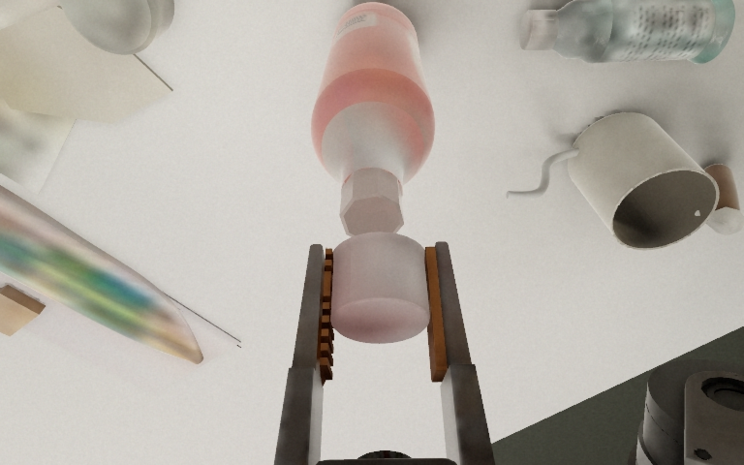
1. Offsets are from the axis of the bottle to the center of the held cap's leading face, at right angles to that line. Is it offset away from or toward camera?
Toward
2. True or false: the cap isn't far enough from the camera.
True
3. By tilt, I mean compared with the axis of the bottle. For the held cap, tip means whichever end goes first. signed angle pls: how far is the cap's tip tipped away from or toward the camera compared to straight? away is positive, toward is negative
-14°
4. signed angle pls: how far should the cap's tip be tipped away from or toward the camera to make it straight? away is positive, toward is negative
+14°
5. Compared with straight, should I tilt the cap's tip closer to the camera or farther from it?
Farther from the camera.
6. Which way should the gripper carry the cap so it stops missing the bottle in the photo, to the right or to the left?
It should carry it to the left.
